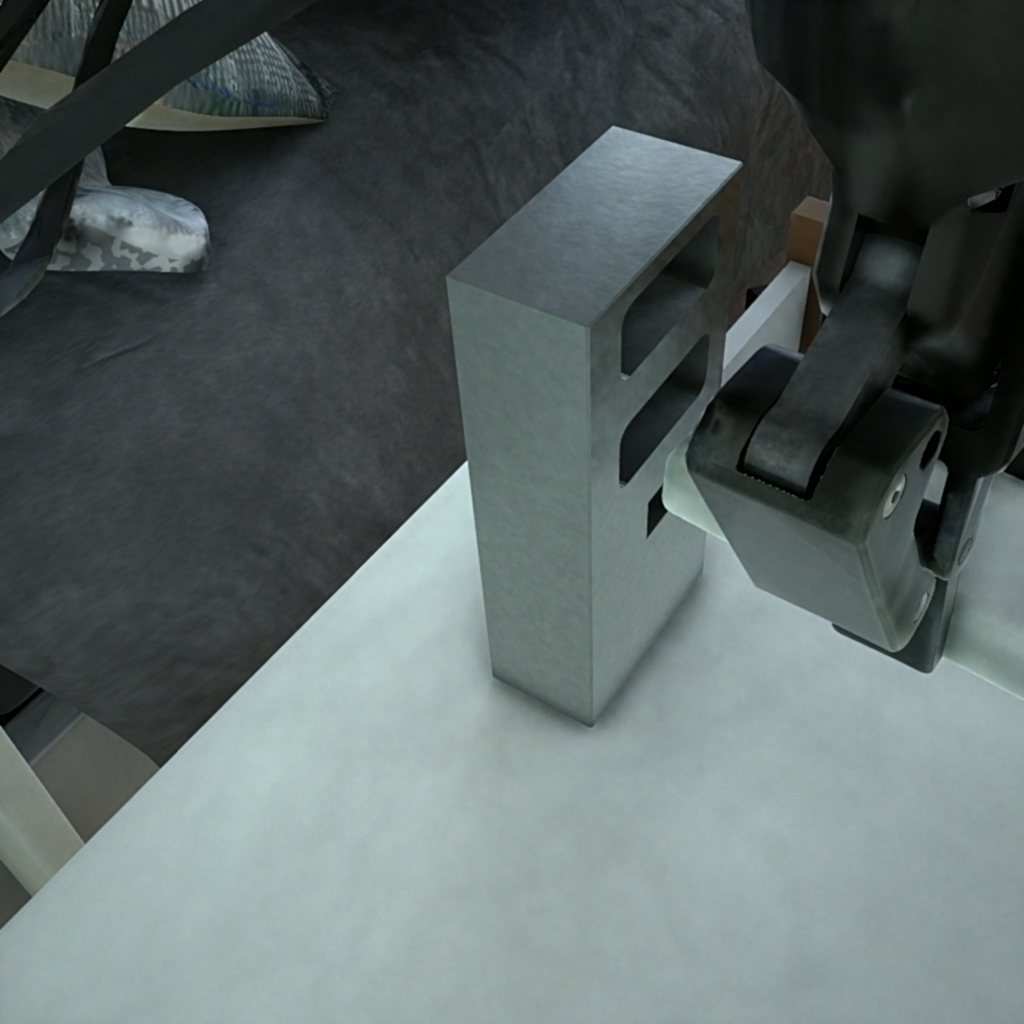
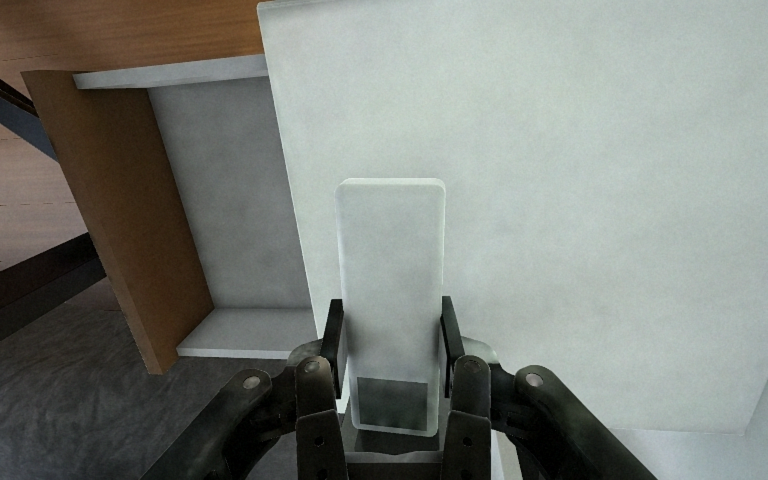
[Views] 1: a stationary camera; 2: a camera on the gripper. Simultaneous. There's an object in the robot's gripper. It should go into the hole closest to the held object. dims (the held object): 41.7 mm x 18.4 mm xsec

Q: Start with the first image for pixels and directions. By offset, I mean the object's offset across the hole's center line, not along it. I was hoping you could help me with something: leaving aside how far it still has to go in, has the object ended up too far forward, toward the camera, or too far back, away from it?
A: back
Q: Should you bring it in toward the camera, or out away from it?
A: In toward the camera
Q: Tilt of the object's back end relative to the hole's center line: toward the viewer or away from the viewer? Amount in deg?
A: Toward, 1°
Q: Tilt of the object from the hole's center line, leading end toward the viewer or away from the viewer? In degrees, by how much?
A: Away, 1°
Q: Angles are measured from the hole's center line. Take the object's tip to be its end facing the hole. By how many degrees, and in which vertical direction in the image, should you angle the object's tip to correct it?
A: 5° down
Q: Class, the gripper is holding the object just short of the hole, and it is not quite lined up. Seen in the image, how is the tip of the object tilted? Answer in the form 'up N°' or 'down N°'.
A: up 5°
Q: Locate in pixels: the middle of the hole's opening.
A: [665, 408]
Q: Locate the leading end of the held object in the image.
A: [707, 431]
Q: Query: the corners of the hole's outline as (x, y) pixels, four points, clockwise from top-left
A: [710, 325], [705, 387], [618, 494], [619, 433]
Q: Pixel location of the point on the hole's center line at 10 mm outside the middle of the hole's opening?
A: [704, 423]
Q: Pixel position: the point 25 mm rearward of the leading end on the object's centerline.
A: [804, 478]
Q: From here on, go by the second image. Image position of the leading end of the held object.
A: [395, 421]
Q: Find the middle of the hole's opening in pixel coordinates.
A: [397, 439]
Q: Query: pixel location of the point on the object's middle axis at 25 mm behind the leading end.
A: [394, 381]
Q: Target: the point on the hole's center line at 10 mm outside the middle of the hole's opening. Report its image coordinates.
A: [395, 425]
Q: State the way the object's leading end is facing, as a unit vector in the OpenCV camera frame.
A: [0.03, 0.93, 0.36]
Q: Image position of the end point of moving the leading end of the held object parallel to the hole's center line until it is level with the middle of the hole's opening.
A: [397, 436]
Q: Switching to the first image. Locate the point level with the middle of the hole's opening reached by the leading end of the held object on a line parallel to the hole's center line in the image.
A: [665, 414]
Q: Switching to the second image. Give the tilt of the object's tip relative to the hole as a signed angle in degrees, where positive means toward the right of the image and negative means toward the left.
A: -5°
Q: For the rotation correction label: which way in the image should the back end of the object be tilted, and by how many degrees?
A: Left, 5°
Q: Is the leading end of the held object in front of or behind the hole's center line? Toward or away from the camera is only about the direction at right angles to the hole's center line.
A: Behind
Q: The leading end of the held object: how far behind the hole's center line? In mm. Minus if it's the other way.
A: 2
